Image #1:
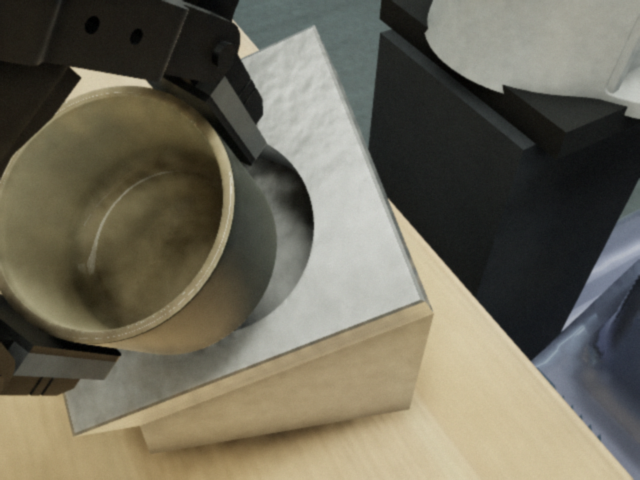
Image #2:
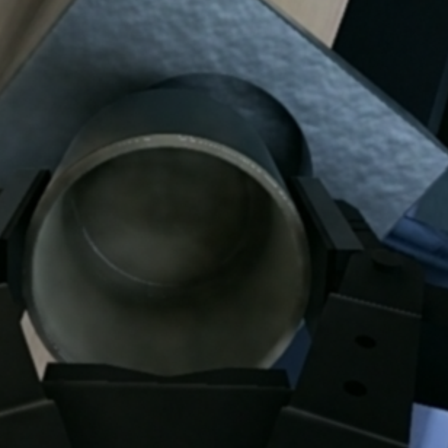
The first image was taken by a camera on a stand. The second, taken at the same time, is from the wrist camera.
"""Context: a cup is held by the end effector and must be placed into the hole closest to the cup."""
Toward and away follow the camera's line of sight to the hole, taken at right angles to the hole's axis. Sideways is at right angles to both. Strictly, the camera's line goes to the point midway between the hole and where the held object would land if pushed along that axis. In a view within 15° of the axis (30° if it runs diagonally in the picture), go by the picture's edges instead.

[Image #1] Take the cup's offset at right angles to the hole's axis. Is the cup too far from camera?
Yes

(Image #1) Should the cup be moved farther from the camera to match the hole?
No

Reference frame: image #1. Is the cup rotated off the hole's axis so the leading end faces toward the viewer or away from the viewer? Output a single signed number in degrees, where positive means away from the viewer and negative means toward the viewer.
0

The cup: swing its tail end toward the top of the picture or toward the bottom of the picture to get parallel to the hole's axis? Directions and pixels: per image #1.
Down

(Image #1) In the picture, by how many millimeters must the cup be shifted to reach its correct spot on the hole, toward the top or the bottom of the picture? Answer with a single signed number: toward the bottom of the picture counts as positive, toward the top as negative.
-9 mm

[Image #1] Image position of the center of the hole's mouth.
(214, 231)

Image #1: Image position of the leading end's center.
(177, 250)

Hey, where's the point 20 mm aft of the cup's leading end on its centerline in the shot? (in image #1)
(144, 230)

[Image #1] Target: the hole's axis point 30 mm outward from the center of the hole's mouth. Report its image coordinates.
(168, 206)

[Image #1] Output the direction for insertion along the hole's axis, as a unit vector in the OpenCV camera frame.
[0.22, 0.19, 0.96]

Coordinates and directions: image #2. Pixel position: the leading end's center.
(167, 194)

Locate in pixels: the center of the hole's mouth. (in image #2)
(204, 177)

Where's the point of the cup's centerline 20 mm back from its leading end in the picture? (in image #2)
(167, 231)

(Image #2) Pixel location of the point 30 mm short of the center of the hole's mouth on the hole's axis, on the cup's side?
(202, 228)

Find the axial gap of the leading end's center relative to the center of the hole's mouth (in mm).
13 mm

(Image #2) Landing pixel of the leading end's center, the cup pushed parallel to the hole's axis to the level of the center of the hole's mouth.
(171, 175)

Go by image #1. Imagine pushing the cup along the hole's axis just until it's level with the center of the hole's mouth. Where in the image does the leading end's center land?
(196, 257)

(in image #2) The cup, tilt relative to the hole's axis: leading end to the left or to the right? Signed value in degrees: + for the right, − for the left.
-4

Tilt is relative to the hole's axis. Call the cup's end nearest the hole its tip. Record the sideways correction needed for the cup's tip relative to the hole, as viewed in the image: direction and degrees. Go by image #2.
Right, 4°
